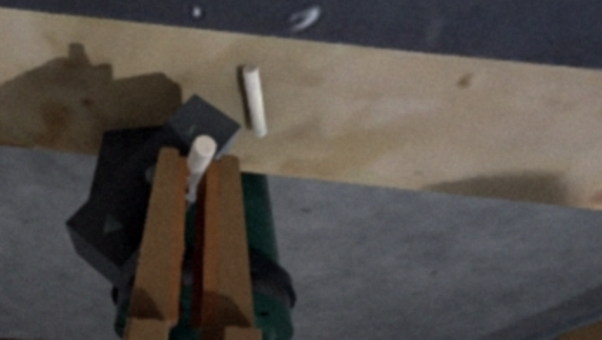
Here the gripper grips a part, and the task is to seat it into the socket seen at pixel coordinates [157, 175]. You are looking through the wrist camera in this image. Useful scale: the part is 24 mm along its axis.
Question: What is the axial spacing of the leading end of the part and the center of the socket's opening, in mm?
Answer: 0.7
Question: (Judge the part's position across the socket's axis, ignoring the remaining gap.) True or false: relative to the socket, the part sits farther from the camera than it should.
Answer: False
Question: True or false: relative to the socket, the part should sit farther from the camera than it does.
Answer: True
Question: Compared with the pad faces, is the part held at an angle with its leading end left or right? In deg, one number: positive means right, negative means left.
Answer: 0
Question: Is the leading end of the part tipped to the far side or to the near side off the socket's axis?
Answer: far side
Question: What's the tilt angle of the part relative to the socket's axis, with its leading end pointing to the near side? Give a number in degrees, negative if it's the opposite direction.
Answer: -4
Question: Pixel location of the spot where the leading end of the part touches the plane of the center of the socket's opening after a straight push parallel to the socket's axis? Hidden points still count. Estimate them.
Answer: (187,186)
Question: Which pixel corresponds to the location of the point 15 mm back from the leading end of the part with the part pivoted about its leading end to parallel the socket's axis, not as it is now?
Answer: (197,157)
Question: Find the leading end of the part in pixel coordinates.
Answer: (187,185)
